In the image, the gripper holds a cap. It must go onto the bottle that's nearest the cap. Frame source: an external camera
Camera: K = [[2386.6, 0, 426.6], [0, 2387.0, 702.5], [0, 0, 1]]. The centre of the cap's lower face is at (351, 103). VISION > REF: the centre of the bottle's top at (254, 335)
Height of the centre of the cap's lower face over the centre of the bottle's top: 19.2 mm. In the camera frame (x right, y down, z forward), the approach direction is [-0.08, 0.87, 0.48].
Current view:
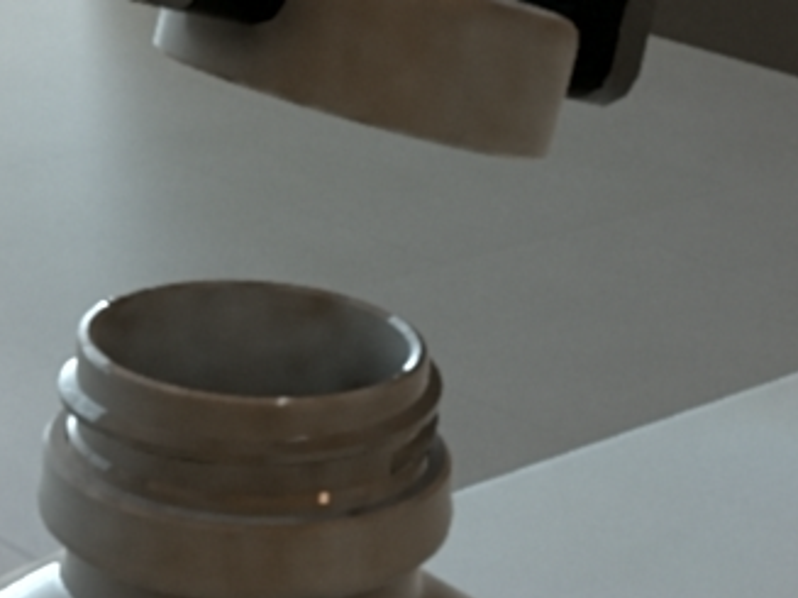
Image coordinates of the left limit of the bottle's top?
(75, 323)
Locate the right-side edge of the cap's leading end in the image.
(545, 159)
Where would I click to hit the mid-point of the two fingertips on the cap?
(353, 64)
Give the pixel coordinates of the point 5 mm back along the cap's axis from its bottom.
(365, 50)
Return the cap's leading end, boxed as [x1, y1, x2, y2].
[153, 45, 546, 163]
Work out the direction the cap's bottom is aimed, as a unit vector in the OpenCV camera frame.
[-0.27, 0.91, 0.30]
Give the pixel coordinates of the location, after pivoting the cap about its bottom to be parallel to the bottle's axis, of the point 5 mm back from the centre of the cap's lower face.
(354, 50)
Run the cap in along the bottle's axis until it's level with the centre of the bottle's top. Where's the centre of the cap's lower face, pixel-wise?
(338, 296)
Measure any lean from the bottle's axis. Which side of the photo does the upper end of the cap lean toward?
The right.
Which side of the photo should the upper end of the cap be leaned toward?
The left.
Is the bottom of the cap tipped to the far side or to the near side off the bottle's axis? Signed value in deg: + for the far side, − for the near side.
-10
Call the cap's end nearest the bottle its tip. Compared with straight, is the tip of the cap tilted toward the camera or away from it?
The tip is tilted 10° toward the camera.
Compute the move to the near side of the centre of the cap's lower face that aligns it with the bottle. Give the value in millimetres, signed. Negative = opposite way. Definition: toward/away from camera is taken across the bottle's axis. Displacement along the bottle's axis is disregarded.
12.5
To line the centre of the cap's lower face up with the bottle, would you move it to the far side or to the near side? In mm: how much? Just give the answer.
Near side, 12.5 mm
